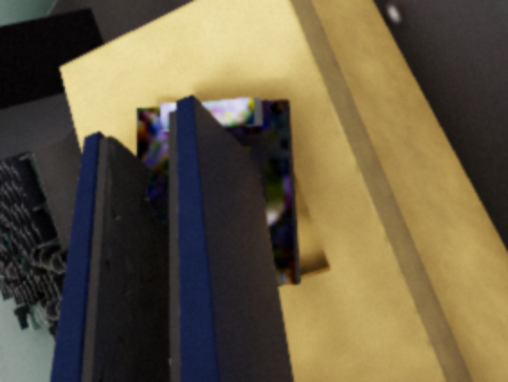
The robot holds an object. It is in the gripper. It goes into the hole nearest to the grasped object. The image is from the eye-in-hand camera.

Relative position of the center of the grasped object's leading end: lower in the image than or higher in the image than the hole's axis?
Higher
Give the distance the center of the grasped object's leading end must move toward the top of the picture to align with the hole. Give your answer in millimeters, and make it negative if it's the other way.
-4.2
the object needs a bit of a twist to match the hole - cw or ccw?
ccw
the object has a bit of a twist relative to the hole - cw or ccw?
cw
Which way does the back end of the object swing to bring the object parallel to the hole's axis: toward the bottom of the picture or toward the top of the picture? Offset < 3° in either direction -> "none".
none
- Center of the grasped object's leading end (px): (215, 188)
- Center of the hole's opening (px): (223, 207)
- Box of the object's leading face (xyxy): [142, 100, 300, 283]
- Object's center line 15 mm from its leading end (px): (185, 190)
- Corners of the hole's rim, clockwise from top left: (132, 153), (266, 97), (331, 270), (179, 317)
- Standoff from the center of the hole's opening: 4.1 mm
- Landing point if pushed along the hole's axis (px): (222, 187)
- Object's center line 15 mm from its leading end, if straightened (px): (185, 192)
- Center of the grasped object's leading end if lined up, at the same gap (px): (215, 208)
